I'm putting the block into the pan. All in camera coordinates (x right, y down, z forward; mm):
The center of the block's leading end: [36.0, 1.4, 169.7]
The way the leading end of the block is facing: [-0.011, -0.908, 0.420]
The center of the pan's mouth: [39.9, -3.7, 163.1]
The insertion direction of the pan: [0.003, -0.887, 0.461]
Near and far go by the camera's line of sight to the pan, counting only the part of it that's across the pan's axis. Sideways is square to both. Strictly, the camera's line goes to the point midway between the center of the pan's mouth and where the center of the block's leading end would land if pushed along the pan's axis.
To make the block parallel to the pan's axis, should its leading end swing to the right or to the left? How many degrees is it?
0 deg
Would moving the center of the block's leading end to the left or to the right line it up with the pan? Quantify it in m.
Right, 0.0058 m
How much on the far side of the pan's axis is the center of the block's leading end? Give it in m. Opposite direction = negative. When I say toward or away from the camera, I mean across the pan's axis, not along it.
0.0069
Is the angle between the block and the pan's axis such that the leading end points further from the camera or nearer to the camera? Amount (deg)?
Nearer, 3 deg
